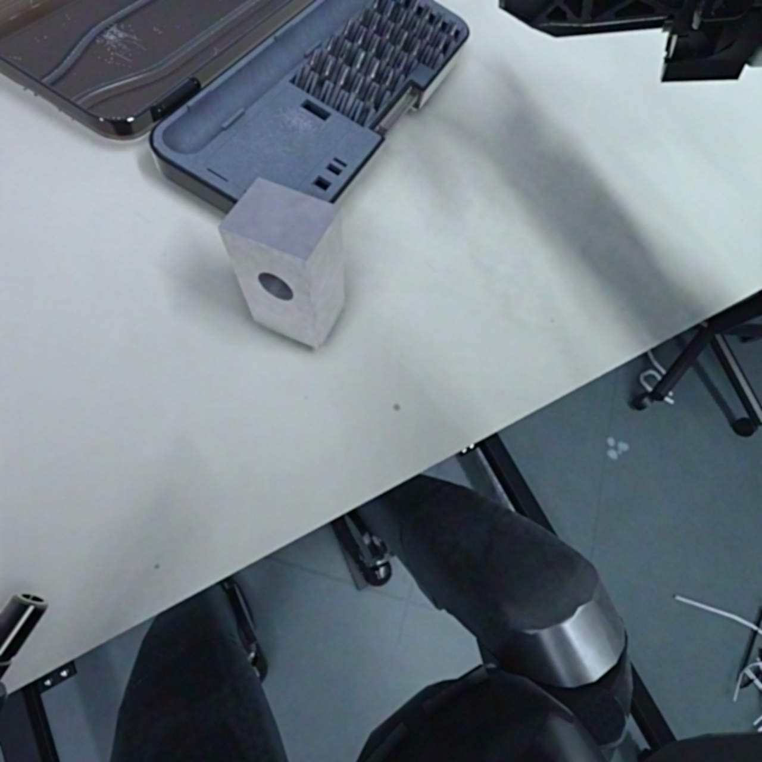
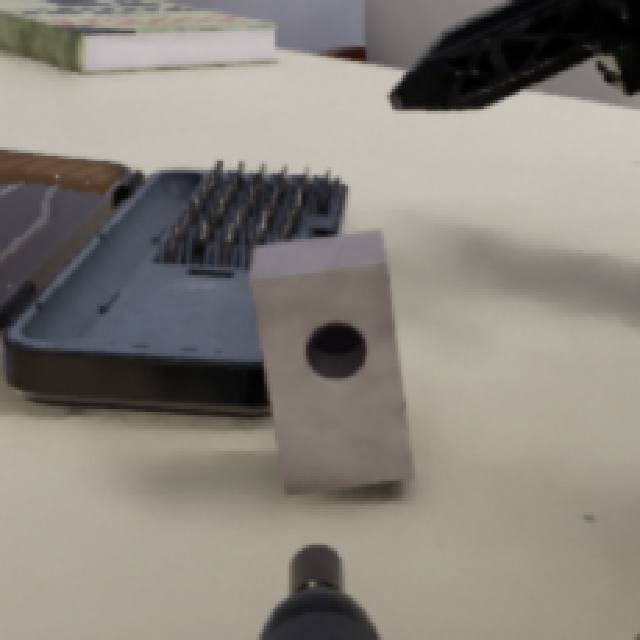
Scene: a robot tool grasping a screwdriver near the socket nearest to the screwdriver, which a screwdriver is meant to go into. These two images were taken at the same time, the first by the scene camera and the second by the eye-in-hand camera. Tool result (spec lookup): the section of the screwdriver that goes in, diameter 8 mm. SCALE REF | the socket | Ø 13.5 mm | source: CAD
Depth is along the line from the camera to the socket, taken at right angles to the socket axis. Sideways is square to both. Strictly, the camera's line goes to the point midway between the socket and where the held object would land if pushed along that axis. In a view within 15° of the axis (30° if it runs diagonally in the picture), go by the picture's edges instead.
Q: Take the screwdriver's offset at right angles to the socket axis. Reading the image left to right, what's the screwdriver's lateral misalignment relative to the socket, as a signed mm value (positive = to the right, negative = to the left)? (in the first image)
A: -6.3 mm
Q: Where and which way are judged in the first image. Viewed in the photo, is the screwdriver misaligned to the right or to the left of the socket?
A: Left
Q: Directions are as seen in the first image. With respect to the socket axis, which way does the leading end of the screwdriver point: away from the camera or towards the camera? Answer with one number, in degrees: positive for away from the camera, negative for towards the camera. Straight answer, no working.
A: 2
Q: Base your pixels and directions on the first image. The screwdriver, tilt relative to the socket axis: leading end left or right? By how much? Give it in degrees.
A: 0°
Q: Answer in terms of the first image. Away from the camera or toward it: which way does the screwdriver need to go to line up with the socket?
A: away
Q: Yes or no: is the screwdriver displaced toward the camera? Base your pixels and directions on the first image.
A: Yes
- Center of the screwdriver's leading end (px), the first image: (32, 598)
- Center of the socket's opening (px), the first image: (275, 286)
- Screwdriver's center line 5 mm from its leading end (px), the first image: (15, 622)
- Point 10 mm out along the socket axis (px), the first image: (261, 309)
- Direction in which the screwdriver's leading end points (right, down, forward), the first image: [0.36, -0.82, 0.44]
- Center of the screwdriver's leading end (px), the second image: (316, 567)
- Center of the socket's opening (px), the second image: (336, 351)
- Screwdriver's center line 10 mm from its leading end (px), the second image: (317, 606)
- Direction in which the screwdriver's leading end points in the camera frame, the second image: [-0.08, -0.25, 0.97]
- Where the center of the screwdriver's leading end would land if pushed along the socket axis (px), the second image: (320, 316)
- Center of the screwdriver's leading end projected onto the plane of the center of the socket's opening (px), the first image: (264, 267)
